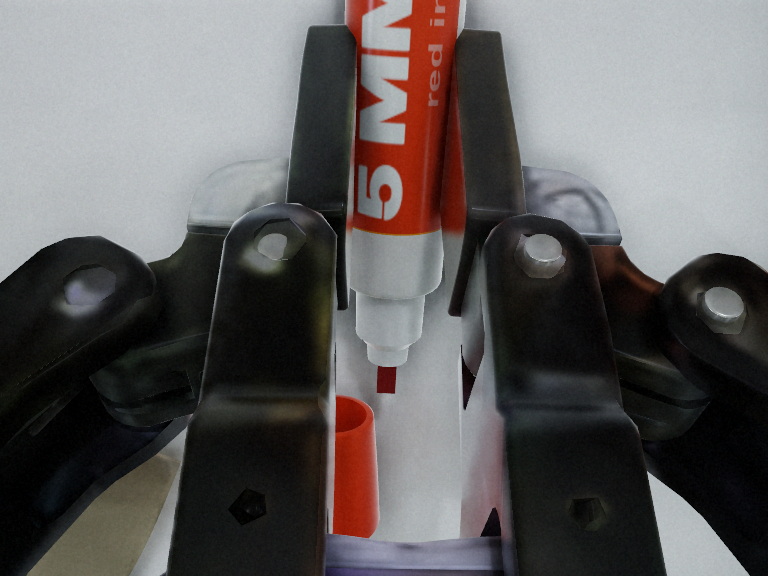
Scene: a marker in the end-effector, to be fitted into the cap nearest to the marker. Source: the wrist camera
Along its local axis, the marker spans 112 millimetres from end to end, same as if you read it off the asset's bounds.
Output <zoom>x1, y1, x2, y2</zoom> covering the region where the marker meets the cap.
<zoom>220, 210, 550, 540</zoom>
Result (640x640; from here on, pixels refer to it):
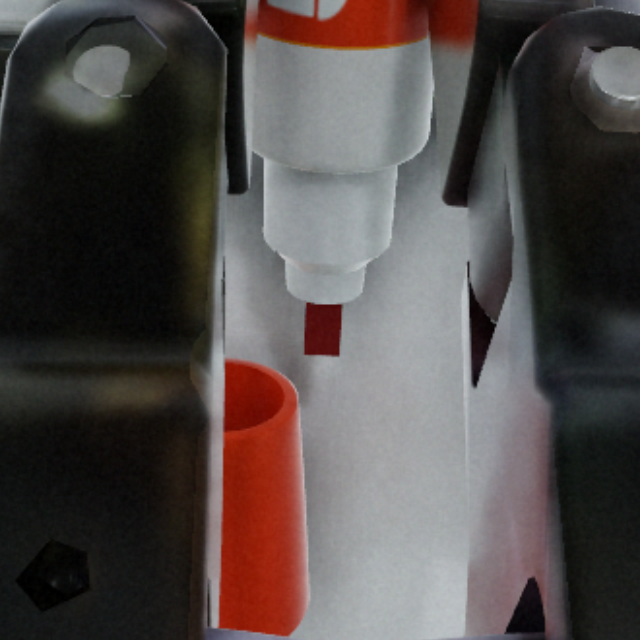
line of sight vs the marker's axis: 60°
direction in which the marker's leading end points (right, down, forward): [-0.04, 0.92, 0.39]
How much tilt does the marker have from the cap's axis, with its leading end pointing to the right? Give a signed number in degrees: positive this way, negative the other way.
0
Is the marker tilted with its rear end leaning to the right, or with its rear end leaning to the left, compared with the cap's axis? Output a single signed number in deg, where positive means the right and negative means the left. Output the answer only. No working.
0
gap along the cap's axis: 7.0 mm
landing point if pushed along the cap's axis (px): [318, 413]
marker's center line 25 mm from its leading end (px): [335, 86]
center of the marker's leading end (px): [321, 347]
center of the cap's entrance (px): [219, 396]
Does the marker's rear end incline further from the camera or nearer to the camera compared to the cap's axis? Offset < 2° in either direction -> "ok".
ok
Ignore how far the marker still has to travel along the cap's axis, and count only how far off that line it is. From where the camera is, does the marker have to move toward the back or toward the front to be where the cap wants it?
back
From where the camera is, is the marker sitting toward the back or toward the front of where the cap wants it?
front
